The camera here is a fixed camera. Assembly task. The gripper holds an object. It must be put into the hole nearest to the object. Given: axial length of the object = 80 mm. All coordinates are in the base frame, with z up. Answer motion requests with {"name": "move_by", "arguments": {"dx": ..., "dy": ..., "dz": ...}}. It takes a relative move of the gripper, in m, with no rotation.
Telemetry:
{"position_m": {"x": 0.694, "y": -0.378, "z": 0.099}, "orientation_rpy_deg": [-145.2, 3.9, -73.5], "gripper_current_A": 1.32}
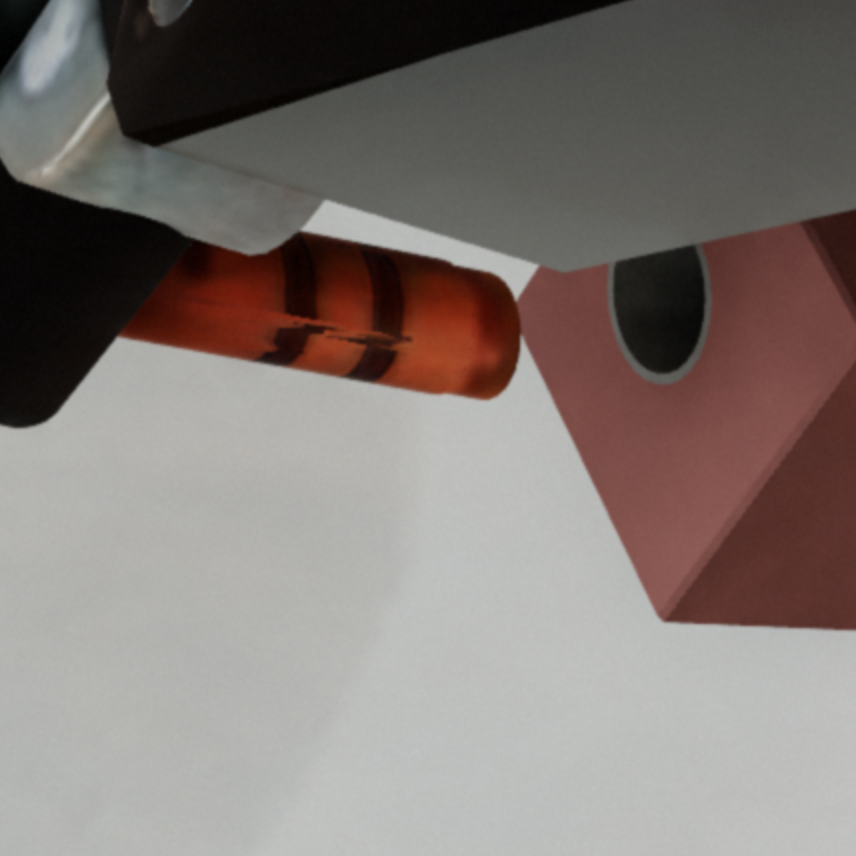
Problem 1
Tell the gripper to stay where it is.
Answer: {"name": "move_by", "arguments": {"dx": 0.000, "dy": 0.000, "dz": 0.000}}
